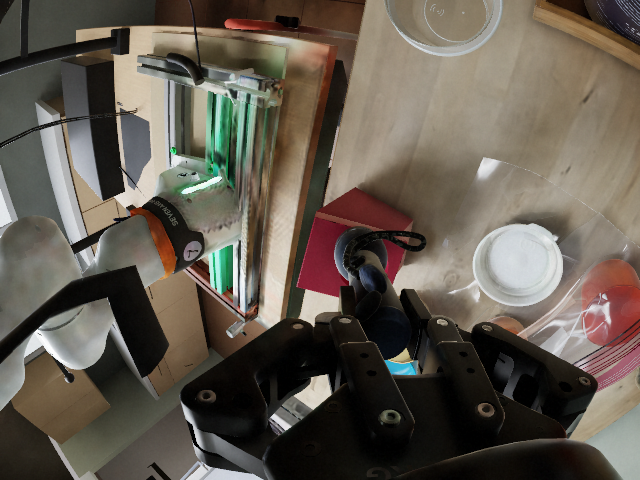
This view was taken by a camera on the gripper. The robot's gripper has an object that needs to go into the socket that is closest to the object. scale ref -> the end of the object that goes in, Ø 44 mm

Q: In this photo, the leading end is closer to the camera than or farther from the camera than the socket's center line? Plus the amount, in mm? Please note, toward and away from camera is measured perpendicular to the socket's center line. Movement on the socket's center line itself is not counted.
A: 21 mm closer
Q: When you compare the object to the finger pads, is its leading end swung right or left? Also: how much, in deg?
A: 1° right
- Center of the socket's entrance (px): (363, 266)
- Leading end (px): (358, 249)
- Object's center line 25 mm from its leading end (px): (361, 257)
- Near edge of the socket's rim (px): (356, 242)
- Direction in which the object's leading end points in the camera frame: [0.03, -0.23, 0.97]
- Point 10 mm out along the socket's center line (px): (364, 270)
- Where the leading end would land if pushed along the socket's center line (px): (357, 245)
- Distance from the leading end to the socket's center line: 21 mm
